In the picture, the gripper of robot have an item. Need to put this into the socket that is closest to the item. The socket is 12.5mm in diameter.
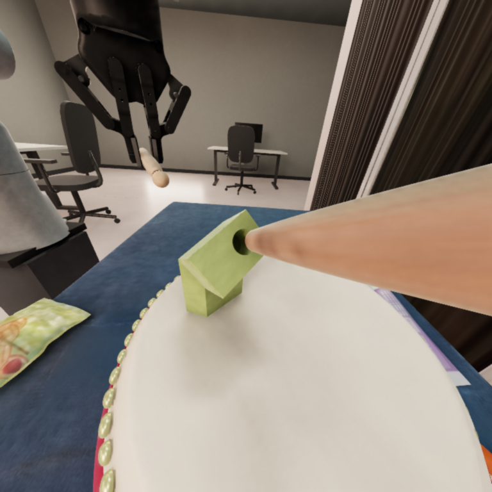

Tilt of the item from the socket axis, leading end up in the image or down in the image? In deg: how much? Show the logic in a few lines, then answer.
Leading end at [253, 240]
30 mm back along its center line: [297, 240]
If it were straight, that would be at [306, 230]
The difference has a component of 8.0 px down in the image
At about 3.62 px/mm, that's 8.0 / 3.62 = 2.2 mm
Its tail end leans asin(2.2 / 30) = 4° that way, so its leading end points up in the image
Answer: up, 4°
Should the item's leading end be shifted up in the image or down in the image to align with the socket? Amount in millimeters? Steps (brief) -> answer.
Leading end at [253, 240], socket at [244, 241]
Gap along the axis ≈ 8.8 mm
Pushed straight in, it lands at [244, 242]
Its miss has a component of 0.4 px down in the image
Scale that way ≈ 2.11 px/mm
Offset = 0.4 / 2.11 = 0.2 mm
Answer: up, 0.2 mm
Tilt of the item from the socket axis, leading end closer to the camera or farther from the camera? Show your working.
Leading end at [253, 240]
30 mm back along its center line: [297, 240]
If it were straight, that would be at [306, 230]
The difference has a component of 9.3 px closer to the camera
At about 2.7 px/mm, that's 9.3 / 2.7 = 3.4 mm
Its tail end leans asin(3.4 / 30) = 7° that way, so its leading end points farther from the camera
Answer: farther
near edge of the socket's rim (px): [232, 244]
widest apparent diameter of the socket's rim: 26 px
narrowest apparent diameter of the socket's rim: 23 px
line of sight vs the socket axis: 27°
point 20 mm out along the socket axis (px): [268, 237]
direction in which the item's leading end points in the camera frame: [-0.36, -0.03, 0.93]
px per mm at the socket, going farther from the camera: 1.9
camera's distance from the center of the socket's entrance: 8.4 cm
